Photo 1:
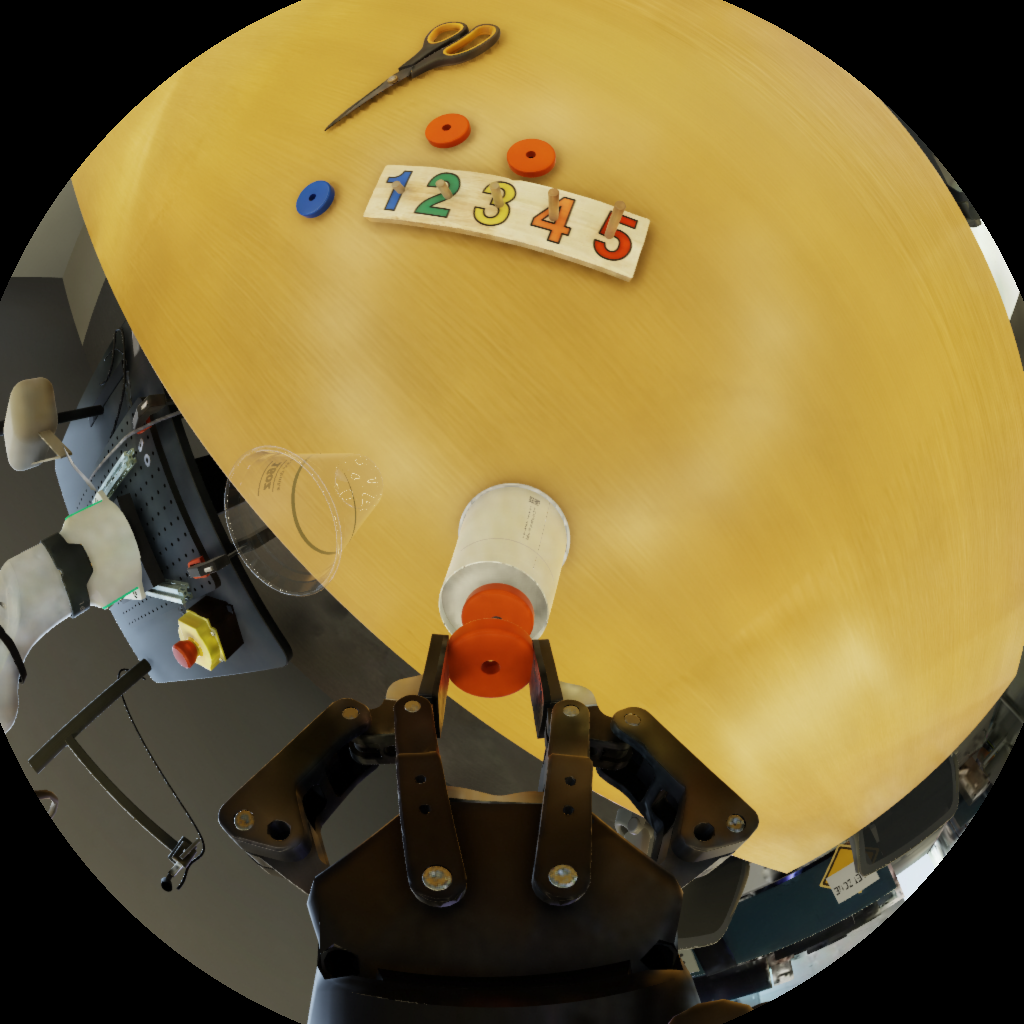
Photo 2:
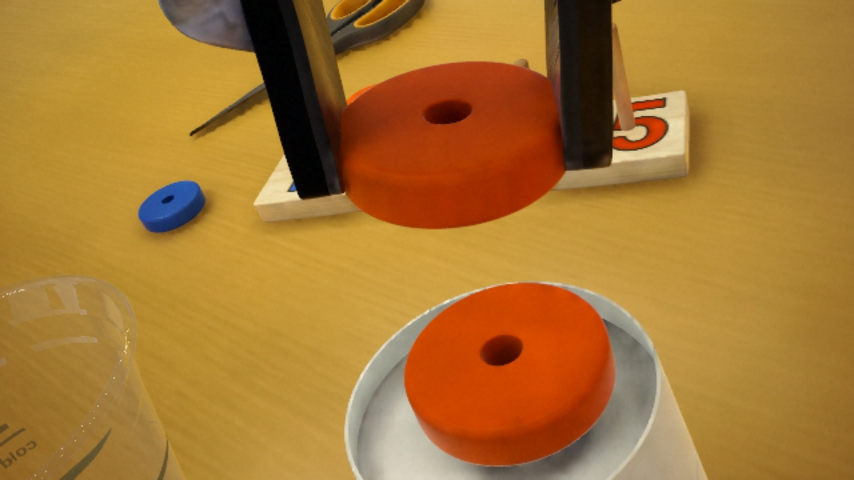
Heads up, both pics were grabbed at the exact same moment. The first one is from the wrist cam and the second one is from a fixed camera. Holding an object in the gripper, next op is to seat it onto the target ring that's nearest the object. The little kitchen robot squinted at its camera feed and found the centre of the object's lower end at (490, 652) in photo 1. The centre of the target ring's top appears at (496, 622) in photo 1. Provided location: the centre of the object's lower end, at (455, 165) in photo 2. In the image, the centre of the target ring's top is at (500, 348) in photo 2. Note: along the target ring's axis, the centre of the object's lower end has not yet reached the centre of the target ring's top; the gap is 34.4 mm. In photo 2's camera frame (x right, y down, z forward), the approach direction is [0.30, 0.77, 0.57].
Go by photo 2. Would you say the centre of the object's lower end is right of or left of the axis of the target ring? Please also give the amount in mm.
Right, 3 mm
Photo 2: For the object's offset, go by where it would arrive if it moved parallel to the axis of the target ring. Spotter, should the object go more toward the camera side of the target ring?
Yes
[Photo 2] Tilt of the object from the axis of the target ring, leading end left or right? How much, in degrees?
Left, 9°
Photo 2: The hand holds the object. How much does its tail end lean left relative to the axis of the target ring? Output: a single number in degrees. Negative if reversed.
-9
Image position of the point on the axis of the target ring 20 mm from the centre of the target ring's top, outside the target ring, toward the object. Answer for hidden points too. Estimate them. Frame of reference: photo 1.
(490, 646)
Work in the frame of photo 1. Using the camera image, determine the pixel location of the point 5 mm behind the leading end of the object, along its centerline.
(490, 660)
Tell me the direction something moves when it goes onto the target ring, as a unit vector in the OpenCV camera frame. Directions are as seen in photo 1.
[0.11, -0.30, 0.95]
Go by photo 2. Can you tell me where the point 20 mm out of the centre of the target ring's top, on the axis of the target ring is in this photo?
(470, 264)
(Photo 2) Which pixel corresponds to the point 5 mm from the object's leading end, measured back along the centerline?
(451, 138)
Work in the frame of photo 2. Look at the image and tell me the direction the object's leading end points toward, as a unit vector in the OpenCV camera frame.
[0.15, 0.80, 0.59]
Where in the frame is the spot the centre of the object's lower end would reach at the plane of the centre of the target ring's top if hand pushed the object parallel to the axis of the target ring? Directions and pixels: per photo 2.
(508, 316)
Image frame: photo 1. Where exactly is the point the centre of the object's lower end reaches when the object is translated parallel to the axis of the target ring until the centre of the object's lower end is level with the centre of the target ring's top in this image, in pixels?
(501, 610)
